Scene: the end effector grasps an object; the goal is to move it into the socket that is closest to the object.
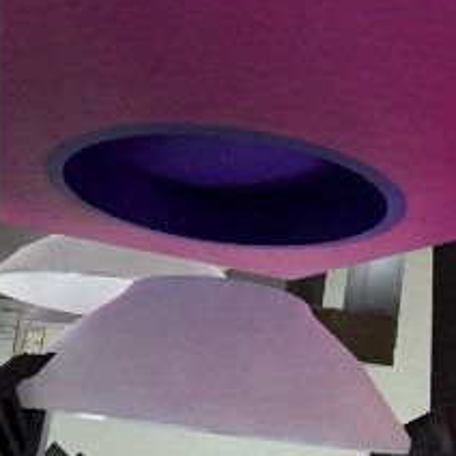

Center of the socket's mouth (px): (223, 204)
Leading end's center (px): (218, 302)
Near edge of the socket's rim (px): (230, 137)
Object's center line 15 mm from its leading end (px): (209, 380)
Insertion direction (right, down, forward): [0.12, -0.96, 0.26]
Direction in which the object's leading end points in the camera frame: [0.11, -0.93, 0.35]
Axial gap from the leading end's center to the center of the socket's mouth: 19.2 mm
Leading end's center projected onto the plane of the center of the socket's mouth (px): (229, 209)
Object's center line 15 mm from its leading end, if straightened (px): (208, 380)
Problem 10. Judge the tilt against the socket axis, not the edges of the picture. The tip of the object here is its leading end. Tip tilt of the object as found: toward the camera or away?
As found, the tip is tilted 6° away from the camera.
